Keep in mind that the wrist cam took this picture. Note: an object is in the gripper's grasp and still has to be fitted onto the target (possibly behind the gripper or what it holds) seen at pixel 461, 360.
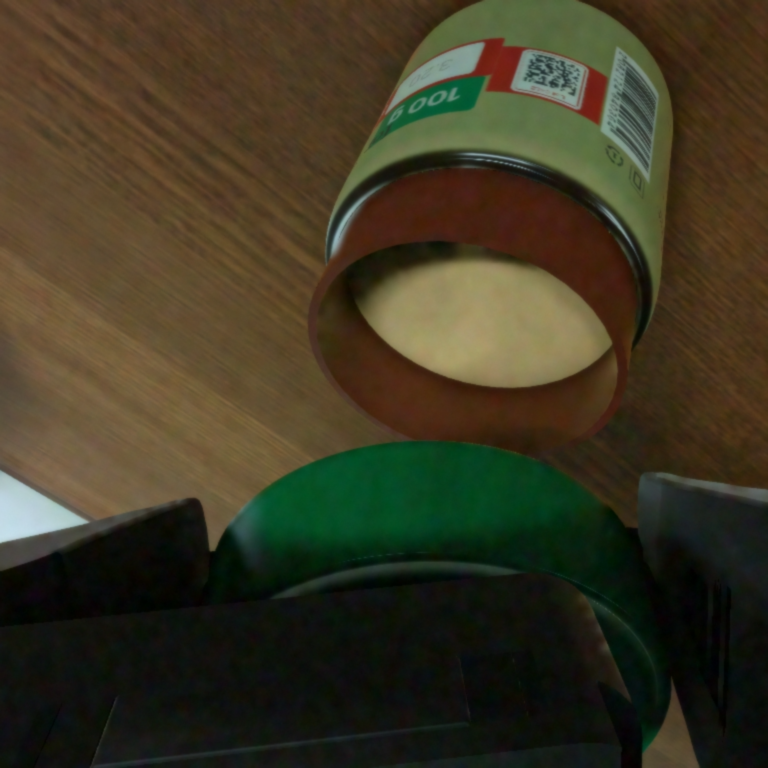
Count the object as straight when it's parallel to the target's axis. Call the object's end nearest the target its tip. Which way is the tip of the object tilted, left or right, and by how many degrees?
Left, 13 degrees
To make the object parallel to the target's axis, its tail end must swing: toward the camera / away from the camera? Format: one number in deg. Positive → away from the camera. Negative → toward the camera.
13
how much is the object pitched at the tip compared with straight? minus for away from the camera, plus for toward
-13°
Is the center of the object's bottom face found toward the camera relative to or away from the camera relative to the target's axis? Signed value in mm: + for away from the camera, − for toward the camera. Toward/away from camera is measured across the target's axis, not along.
5.2
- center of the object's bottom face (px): (423, 598)
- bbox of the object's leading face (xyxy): [210, 439, 638, 717]
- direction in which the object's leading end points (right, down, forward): [0.01, -0.62, 0.78]
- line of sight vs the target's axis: 48°
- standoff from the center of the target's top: 45.2 mm
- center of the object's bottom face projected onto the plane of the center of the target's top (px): (481, 385)
